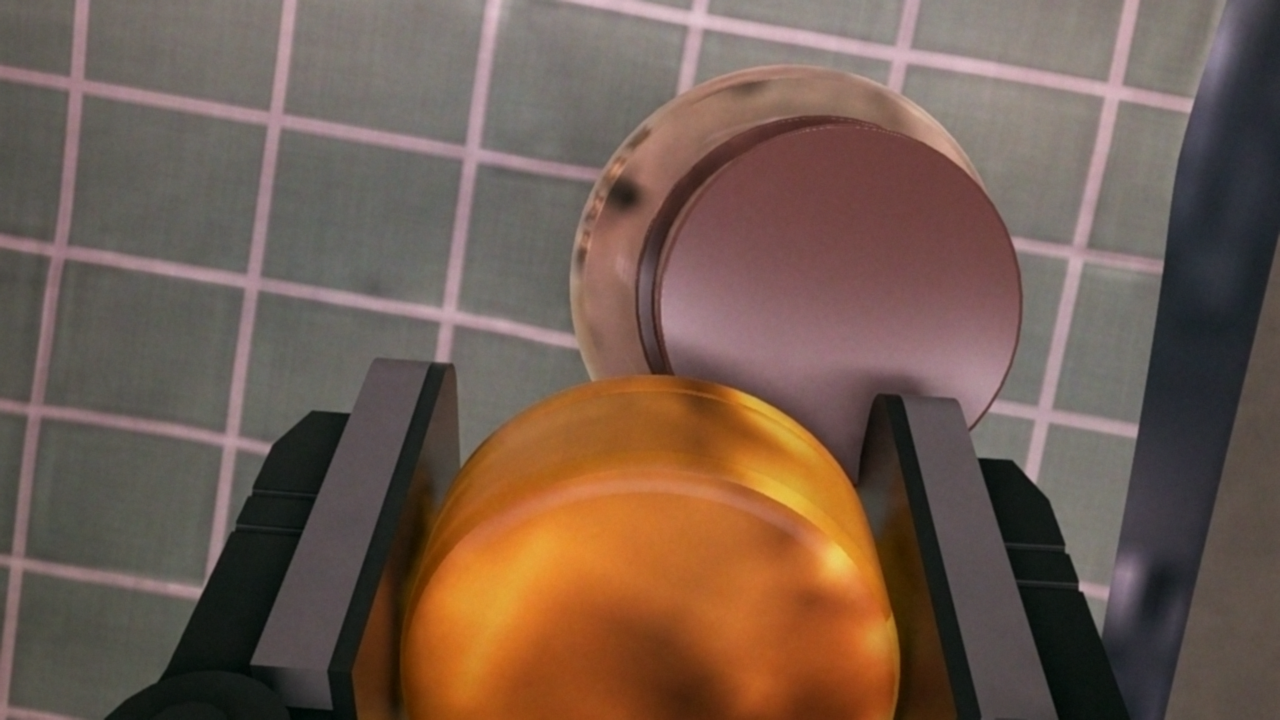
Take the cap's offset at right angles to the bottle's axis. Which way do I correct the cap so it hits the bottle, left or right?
right

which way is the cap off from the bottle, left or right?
left

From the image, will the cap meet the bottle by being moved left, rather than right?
No

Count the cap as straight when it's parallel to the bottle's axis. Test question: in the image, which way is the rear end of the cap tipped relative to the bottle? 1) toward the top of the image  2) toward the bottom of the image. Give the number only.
2

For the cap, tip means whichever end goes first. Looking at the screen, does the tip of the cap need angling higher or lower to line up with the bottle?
Lower

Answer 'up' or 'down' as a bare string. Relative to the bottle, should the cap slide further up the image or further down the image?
up
